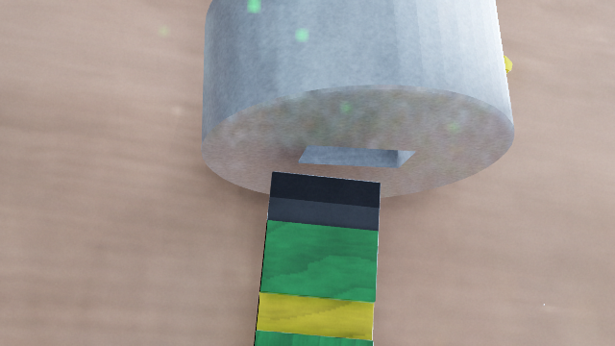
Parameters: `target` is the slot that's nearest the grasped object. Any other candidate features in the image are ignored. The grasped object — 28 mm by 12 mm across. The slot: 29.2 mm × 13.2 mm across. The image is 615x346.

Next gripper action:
Tilt the grasped object's tail end 6 degrees to the right, pivoting on its leading end. Turn it 8 degrees clockwise, as seen from its tail end. Move the grasped object 8.7 mm to the right. Then push it straight in.
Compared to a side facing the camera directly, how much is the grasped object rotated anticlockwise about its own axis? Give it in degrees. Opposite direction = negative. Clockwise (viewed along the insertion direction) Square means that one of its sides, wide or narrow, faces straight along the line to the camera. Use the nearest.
-5
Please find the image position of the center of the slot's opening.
(355, 157)
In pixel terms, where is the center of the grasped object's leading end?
(324, 183)
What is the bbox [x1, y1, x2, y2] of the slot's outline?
[297, 145, 416, 168]
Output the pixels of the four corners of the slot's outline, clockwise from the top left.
(307, 145), (416, 151), (398, 168), (297, 163)
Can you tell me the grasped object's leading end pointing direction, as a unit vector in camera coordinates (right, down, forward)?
[0.08, -0.94, 0.33]
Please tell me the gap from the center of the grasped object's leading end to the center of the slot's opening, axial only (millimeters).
7.1 mm
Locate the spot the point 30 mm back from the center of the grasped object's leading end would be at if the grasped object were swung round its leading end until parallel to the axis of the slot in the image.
(328, 298)
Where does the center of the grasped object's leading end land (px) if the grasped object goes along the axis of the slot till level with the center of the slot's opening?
(323, 158)
